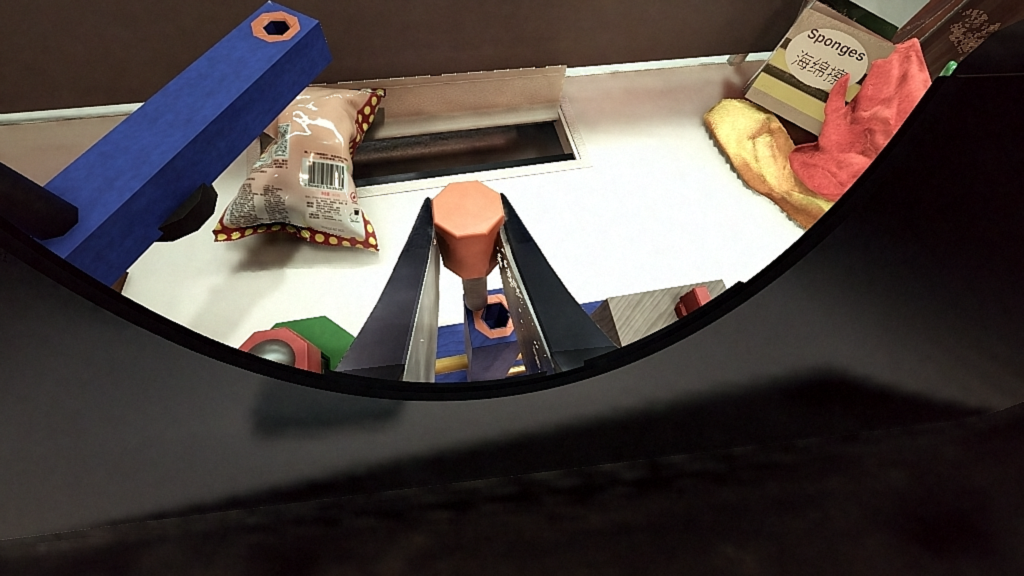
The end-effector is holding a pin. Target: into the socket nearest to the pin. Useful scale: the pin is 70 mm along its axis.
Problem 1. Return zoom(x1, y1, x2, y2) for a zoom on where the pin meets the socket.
zoom(430, 250, 540, 360)
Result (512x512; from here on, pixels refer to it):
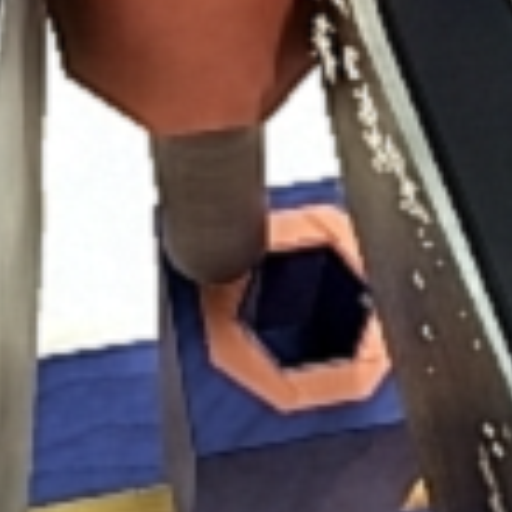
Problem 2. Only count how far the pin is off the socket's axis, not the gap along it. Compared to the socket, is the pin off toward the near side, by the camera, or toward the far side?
Toward the far side, 3.4 mm.
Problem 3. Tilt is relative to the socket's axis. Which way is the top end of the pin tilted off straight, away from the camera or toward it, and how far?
Away from the camera, 4 degrees
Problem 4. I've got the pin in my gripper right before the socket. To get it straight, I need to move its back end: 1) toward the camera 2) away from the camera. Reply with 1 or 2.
1
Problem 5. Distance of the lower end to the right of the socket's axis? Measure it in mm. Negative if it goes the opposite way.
-9.1
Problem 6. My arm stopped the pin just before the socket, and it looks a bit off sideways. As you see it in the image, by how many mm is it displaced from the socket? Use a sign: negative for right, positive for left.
+9.1 mm
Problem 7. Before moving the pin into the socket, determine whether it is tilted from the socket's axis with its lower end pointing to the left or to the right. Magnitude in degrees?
4° right
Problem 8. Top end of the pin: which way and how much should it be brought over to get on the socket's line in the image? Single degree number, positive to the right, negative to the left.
4°
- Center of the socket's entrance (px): (306, 305)
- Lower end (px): (218, 256)
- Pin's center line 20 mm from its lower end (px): (209, 164)
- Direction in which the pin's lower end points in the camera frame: [-0.05, 0.44, 0.90]
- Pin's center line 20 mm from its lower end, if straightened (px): (223, 179)
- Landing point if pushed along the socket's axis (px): (218, 259)
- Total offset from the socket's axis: 9.8 mm
